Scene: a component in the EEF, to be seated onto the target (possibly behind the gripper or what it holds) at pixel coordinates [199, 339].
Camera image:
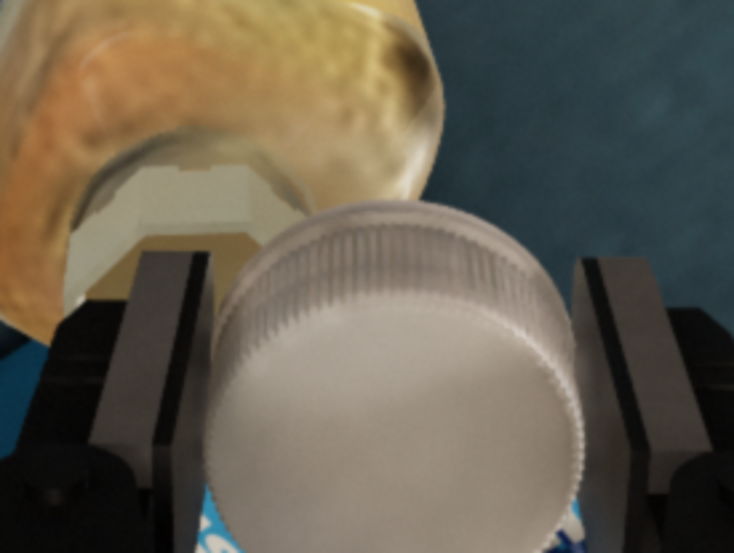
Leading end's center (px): (391,363)
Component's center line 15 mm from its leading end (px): (394,446)
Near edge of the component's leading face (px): (376,197)
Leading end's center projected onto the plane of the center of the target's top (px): (371,268)
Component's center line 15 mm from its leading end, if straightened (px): (409,448)

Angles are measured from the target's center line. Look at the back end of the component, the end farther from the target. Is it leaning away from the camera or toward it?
Toward it

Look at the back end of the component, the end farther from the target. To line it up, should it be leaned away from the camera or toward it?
Away

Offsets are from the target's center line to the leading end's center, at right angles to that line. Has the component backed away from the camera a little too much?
No
